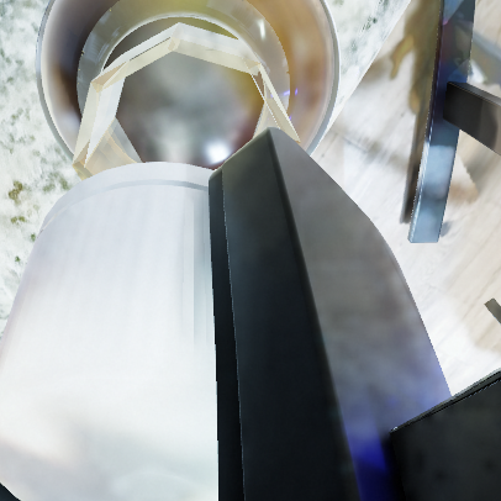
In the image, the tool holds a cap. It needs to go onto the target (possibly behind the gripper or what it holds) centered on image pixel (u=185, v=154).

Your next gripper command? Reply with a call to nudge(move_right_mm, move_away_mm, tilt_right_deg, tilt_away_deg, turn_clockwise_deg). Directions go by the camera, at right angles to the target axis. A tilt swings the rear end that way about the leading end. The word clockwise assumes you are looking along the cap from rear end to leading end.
nudge(0.5, -13.7, 0, -9, 0)
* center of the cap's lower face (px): (167, 282)
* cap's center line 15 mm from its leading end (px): (155, 389)
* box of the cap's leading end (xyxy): [34, 162, 304, 369]
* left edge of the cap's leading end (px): (34, 266)
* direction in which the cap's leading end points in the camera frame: [0.02, -0.49, 0.87]
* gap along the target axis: 4 mm
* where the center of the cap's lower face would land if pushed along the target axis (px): (169, 263)
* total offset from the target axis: 14 mm
